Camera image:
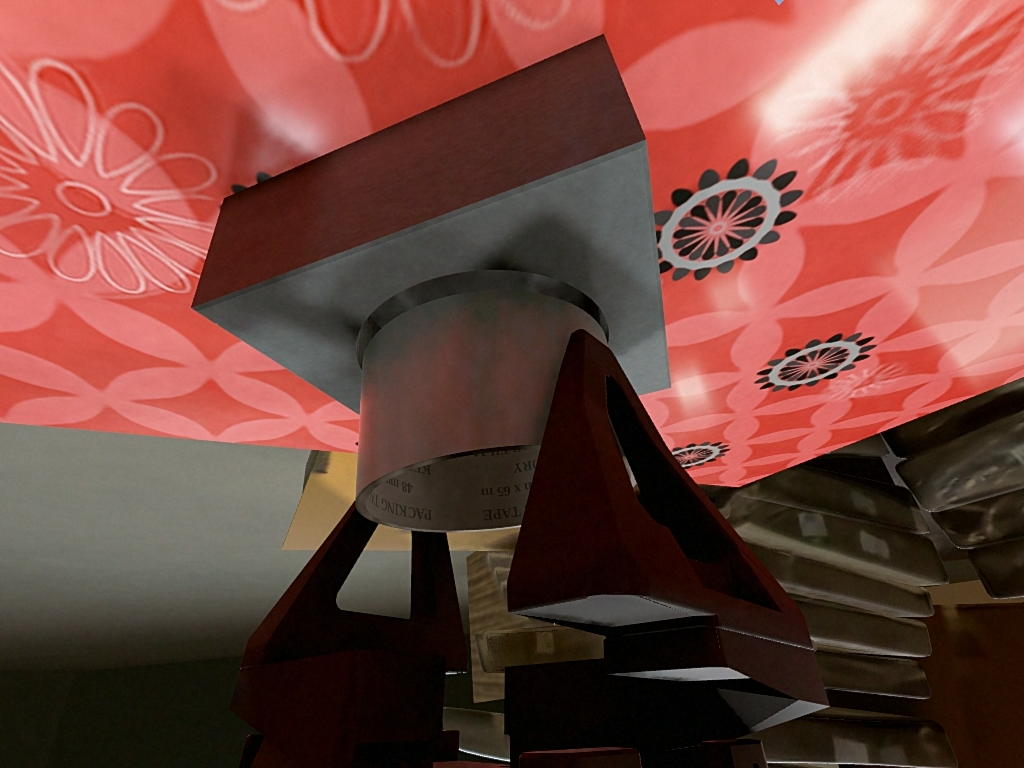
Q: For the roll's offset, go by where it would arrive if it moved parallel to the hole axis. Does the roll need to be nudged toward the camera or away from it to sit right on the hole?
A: Toward it
